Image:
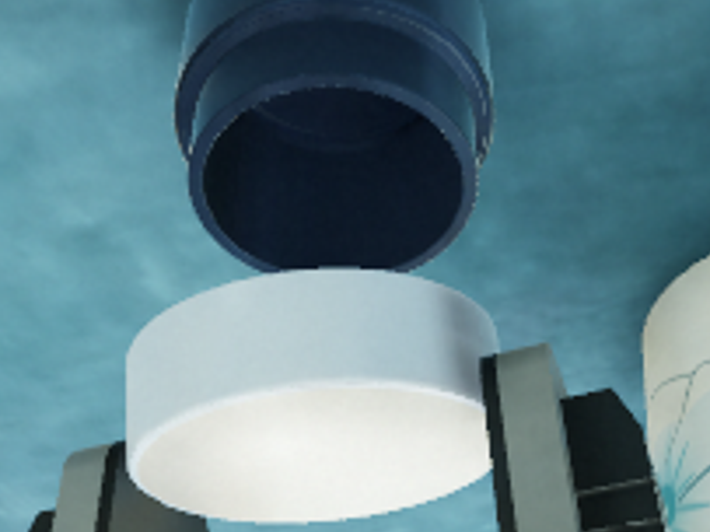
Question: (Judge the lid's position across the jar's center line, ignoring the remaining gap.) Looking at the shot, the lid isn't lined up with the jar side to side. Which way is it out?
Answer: Left
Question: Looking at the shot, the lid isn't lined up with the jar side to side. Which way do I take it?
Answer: Right
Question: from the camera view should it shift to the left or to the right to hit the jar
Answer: to the right
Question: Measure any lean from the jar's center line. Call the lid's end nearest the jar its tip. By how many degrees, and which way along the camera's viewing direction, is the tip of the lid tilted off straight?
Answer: 12° toward the camera
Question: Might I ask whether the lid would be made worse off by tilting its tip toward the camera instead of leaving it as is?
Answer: Yes
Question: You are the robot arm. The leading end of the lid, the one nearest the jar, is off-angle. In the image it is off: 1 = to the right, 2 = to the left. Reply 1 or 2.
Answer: 2
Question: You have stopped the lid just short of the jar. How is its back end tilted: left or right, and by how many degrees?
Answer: Right, 6°
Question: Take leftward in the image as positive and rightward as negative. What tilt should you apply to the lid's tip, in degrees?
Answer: -6°
